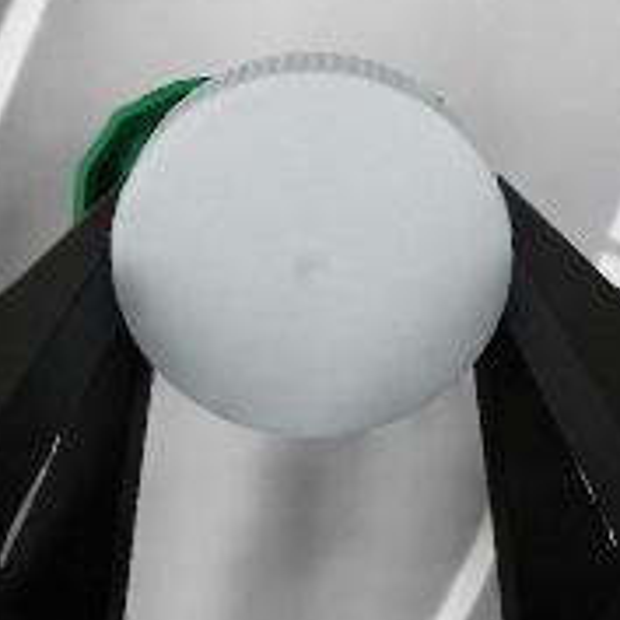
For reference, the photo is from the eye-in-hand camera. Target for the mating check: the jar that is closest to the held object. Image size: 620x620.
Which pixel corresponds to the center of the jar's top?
(205,216)
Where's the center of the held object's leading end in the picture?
(312,238)
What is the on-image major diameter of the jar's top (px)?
278 px
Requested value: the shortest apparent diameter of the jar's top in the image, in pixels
267 px
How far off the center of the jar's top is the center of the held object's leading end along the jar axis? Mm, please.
Hard to tell from nearly end-on: about 9 to 22 mm. A side view would help.
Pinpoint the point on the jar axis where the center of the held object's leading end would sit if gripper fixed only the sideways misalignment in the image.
(187,233)
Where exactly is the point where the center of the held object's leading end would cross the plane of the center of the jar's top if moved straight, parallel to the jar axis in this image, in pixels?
(312,220)
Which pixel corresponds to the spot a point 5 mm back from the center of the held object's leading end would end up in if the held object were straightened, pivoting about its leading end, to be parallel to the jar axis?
(312,244)
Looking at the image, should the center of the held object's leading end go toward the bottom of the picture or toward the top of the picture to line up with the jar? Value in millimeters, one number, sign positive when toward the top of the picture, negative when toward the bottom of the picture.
0
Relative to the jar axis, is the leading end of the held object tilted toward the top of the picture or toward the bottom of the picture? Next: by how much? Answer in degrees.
Up, 14°
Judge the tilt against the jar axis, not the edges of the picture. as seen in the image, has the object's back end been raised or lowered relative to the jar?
it's been lowered.
